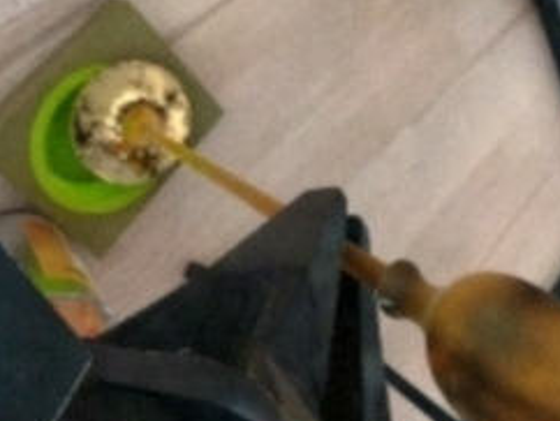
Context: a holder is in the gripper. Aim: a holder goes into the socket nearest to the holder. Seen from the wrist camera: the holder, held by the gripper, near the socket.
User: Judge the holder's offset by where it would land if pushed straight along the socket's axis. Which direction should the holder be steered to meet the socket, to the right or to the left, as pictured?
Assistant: It should be steered to the left.

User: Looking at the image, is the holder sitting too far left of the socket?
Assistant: No

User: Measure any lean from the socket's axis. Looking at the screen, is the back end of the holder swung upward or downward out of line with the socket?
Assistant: upward

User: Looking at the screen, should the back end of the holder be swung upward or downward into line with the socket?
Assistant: downward

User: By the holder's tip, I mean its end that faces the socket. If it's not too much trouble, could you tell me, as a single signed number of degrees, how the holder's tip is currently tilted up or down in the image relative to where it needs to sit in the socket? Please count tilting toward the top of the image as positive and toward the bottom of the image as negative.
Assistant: -4°

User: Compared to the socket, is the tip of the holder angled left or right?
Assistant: Right.

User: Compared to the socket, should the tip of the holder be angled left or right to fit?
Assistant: Left.

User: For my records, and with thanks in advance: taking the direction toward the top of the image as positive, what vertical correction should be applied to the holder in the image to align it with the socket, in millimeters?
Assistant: -8.9 mm

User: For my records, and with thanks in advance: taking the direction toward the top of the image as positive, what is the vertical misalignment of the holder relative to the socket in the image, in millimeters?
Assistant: +8.9 mm
